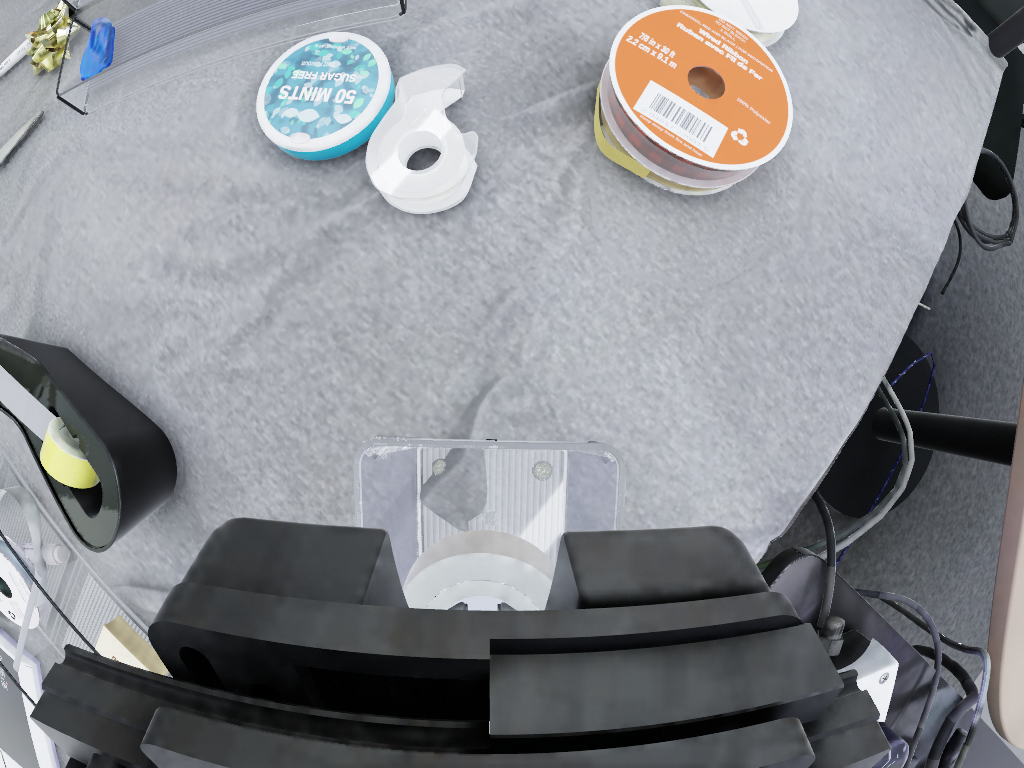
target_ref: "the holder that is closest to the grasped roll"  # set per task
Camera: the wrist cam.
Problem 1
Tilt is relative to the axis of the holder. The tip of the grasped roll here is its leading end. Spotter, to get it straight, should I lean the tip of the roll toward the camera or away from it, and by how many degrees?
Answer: Away from the camera, 4°
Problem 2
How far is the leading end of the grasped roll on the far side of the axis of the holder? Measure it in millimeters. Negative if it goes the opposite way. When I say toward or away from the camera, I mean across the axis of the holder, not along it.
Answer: 0.5
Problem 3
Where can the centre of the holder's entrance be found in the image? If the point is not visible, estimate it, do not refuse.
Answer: [487, 572]
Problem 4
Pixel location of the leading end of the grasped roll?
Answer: [484, 602]
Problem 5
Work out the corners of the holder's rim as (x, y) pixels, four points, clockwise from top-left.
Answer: [358, 444], [620, 449], [603, 674], [371, 669]
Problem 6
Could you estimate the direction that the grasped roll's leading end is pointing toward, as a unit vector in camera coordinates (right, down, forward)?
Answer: [-0.01, -0.10, 0.99]
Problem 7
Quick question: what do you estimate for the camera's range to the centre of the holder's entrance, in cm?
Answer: 19.6 cm
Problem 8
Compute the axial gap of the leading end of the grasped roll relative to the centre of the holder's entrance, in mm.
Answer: 24.7
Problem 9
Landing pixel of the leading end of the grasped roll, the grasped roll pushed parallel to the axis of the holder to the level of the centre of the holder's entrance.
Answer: [486, 574]
